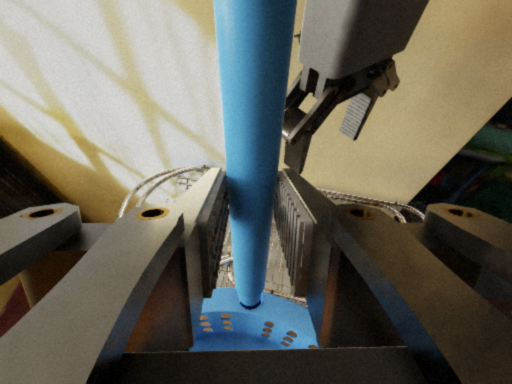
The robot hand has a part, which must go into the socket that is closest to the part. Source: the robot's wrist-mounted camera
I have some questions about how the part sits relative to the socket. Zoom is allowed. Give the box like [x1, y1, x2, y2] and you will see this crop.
[200, 230, 300, 330]
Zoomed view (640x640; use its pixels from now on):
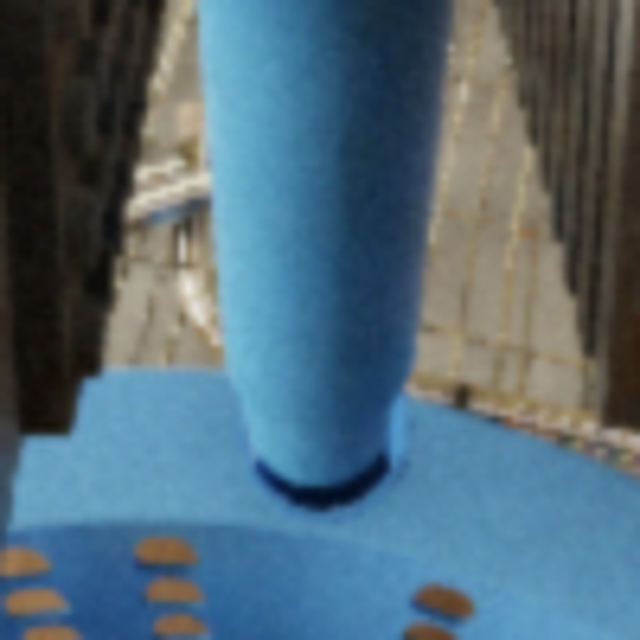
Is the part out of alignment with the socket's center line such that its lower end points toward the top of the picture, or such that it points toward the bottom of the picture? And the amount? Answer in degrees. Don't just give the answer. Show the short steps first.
Lower end at (318, 413)
50 mm back along its center line: (323, 182)
If it were straight, that would be at (320, 264)
The difference has a component of 84.5 px toward the top of the picture
At about 10.39 px/mm, that's 84.5 / 10.39 = 8.1 mm
Its rear end leans asin(8.1 / 50) = 9° that way, so its lower end points toward the bottom of the picture
=> 9° down
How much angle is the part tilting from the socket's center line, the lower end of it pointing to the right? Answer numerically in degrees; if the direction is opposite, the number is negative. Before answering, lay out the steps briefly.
Lower end at (318, 413)
50 mm back along its center line: (323, 182)
If it were straight, that would be at (320, 264)
The difference has a component of 1.1 px to the right
At about 10.65 px/mm, that's 1.1 / 10.65 = 0.1 mm
Its rear end leans asin(0.1 / 50) = 0° that way
=> 0
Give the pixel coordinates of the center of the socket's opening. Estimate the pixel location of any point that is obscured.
(324, 426)
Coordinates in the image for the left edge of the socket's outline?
(247, 426)
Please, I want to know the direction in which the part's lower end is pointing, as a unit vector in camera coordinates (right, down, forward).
[-0.03, 0.73, 0.68]
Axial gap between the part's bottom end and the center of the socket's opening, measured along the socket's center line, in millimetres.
Can't tell exactly when looking along the axis: roughly 12 to 35 mm. A side view would settle it.
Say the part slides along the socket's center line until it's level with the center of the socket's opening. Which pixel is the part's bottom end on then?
(318, 449)
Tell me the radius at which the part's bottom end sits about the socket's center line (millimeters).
2.8
